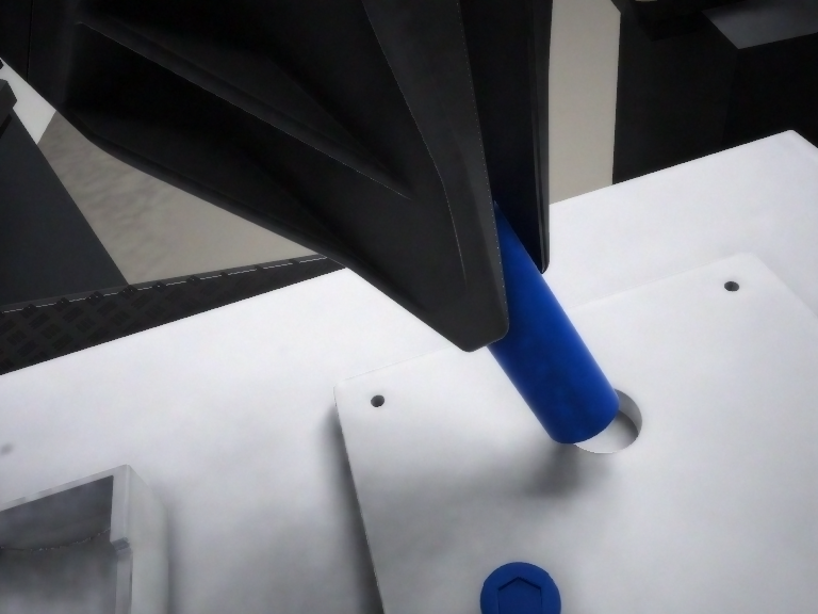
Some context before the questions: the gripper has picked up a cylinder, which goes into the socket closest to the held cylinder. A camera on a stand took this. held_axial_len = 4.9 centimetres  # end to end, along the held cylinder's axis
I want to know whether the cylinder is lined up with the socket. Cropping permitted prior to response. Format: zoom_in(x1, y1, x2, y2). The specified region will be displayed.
zoom_in(480, 270, 760, 550)
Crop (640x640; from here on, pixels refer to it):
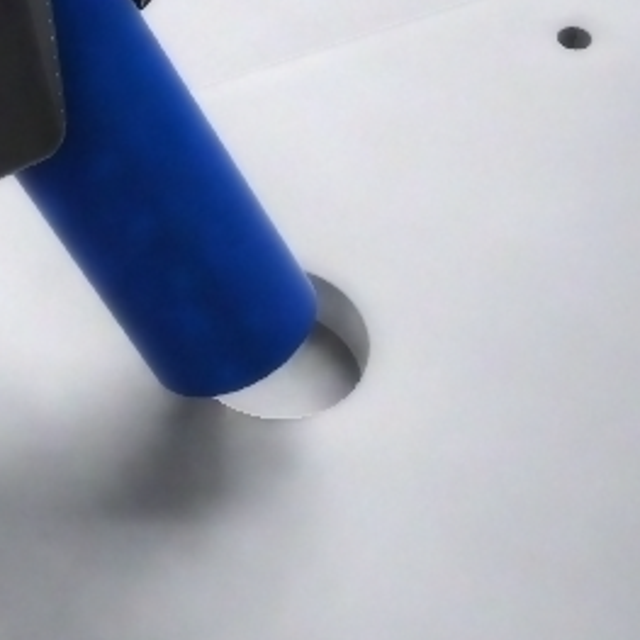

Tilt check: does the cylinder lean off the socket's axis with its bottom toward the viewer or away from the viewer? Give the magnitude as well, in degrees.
13° toward

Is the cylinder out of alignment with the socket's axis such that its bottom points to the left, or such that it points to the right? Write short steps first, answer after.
Bottom at (234, 332)
20 mm back along its center line: (123, 167)
If it were straight, that would be at (237, 189)
The difference has a component of 116.8 px to the left
At about 12.62 px/mm, that's 116.8 / 12.62 = 9.3 mm
Its upper end leans asin(9.3 / 20) = 28° that way, so its bottom points to the right
Answer: Right

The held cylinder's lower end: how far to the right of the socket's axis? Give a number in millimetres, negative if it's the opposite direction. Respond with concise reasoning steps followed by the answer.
Bottom at (234, 332), socket at (273, 338)
Gap along the axis ≈ 9.2 mm
Pushed straight in, it lands at (233, 389)
Its miss has a component of 38.2 px to the left
Scale that way ≈ 11.14 px/mm
Offset = 38.2 / 11.14 = 3.4 mm
Answer: -3.4

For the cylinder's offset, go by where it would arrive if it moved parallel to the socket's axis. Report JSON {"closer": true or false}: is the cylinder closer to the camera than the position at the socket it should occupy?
{"closer": true}

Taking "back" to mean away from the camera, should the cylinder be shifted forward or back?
back

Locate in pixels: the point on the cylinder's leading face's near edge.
(222, 399)

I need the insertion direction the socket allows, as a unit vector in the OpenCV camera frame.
[0.17, 0.68, 0.71]

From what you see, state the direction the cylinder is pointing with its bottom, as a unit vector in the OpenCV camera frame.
[0.55, 0.75, 0.36]
